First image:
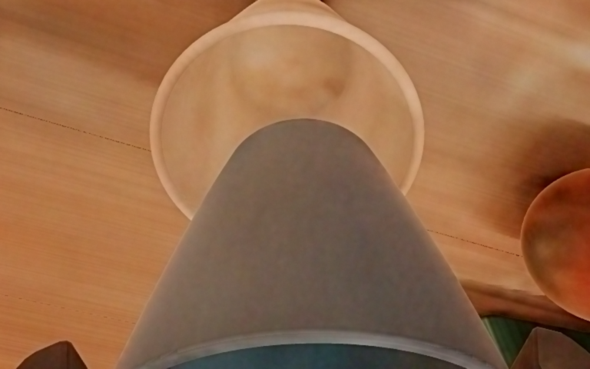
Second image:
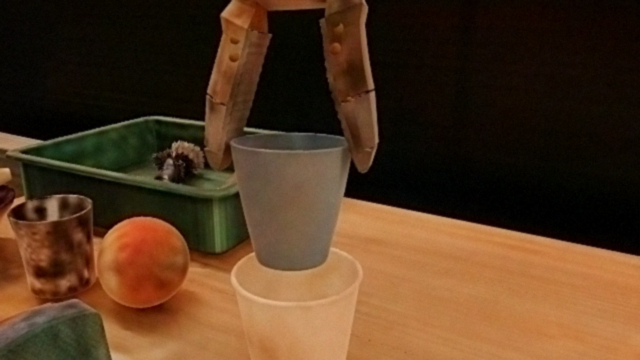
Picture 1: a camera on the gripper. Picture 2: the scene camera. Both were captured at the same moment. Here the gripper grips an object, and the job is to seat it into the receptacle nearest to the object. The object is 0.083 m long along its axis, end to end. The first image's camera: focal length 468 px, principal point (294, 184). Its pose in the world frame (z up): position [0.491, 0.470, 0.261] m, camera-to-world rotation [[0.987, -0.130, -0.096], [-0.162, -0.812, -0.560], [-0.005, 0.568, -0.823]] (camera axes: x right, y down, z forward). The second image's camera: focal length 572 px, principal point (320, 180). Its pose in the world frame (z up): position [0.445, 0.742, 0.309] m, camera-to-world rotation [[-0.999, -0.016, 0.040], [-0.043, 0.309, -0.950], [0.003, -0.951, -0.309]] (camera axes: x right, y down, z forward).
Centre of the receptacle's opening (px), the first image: (286, 155)
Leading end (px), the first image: (302, 178)
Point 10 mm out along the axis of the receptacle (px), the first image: (286, 172)
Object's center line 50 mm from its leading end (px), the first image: (306, 309)
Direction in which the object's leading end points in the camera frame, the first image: [-0.01, -0.65, 0.76]
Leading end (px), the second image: (292, 259)
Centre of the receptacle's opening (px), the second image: (297, 270)
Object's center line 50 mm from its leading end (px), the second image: (292, 189)
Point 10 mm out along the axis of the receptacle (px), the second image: (297, 257)
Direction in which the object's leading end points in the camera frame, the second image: [-0.01, 0.98, 0.21]
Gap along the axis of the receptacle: 5 mm
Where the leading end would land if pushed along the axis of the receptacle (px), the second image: (292, 265)
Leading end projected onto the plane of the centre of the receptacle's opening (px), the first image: (302, 171)

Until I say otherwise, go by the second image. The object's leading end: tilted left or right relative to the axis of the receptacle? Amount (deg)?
Left, 1 deg

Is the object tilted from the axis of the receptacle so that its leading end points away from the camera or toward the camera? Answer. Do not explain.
Toward

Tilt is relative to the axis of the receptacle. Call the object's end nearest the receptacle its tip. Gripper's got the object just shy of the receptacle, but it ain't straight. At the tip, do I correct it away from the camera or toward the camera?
Away

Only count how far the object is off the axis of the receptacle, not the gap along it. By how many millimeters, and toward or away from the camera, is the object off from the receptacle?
7 mm away from the camera.

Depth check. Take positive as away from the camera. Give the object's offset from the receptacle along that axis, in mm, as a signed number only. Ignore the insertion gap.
+7

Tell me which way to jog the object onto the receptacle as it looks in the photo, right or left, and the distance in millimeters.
Right, 3 millimeters

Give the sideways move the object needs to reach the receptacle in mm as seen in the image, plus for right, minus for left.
+3 mm
